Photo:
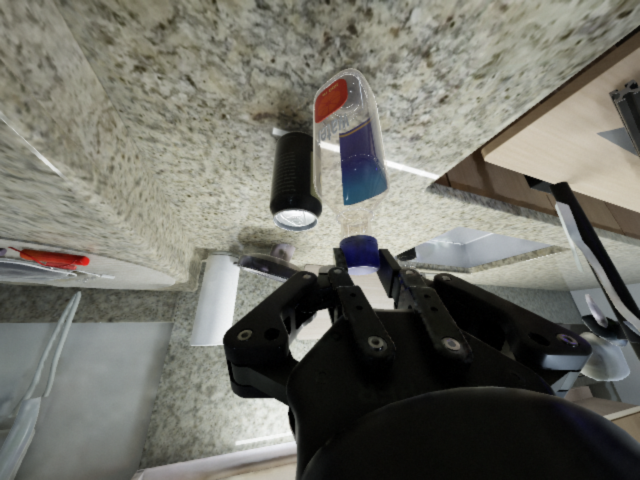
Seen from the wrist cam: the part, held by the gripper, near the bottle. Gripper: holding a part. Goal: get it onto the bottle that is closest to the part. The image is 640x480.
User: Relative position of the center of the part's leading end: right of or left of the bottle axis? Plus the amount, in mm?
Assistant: right, 1 mm

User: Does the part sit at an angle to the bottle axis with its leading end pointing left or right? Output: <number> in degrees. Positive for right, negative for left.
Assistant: 0

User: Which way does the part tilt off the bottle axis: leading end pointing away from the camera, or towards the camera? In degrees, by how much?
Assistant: away, 2 degrees

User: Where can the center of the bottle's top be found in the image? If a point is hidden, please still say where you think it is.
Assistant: [356, 238]

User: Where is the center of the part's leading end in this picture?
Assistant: [358, 243]

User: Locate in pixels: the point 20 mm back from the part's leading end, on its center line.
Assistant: [360, 266]

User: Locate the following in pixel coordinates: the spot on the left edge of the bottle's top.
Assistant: [341, 239]

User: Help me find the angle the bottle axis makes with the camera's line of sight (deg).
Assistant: 67 degrees

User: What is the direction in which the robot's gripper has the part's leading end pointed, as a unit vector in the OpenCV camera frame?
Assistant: [-0.01, -0.91, 0.42]

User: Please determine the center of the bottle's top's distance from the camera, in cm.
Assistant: 17.5 cm

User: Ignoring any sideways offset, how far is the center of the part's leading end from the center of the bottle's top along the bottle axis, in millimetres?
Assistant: 4 mm
